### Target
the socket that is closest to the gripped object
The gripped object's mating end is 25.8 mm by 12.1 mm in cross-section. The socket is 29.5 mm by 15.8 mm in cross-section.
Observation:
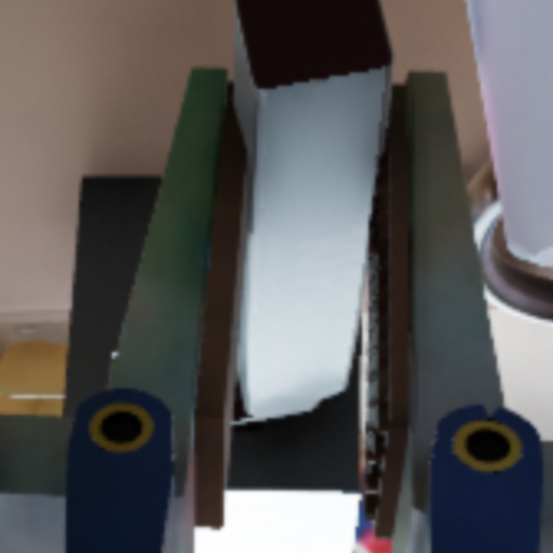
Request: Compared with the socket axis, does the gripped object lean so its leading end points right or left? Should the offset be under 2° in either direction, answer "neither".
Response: neither
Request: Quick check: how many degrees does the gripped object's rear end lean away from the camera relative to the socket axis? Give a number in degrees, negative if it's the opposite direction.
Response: -6
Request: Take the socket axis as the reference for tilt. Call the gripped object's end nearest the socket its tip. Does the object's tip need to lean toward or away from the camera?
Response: It needs to lean toward the camera.
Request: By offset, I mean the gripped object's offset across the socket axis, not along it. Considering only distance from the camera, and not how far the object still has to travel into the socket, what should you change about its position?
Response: Move it farther from the camera
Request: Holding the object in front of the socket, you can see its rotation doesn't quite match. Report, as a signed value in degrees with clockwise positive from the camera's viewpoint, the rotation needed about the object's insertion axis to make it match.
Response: +13 degrees
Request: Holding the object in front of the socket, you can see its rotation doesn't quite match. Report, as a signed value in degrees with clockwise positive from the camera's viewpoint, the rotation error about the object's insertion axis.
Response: -13 degrees
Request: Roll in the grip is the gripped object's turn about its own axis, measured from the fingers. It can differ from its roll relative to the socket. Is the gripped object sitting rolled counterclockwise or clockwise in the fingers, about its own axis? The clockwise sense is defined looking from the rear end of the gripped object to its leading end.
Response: Counterclockwise
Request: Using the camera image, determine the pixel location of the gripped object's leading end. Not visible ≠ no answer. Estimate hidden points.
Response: (269, 388)
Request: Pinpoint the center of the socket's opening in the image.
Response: (186, 391)
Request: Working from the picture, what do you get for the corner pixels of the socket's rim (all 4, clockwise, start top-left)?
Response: (110, 352), (267, 353), (265, 433), (105, 429)
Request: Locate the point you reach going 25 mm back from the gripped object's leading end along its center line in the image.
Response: (271, 346)
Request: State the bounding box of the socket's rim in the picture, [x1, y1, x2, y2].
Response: [105, 352, 267, 433]
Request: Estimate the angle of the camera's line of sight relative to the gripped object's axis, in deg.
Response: 16°
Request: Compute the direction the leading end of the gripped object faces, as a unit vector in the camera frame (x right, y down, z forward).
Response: [0.13, 0.23, 0.96]
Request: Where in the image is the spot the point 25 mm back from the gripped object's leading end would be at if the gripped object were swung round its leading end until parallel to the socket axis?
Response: (268, 330)
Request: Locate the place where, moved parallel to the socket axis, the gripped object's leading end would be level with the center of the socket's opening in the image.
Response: (269, 394)
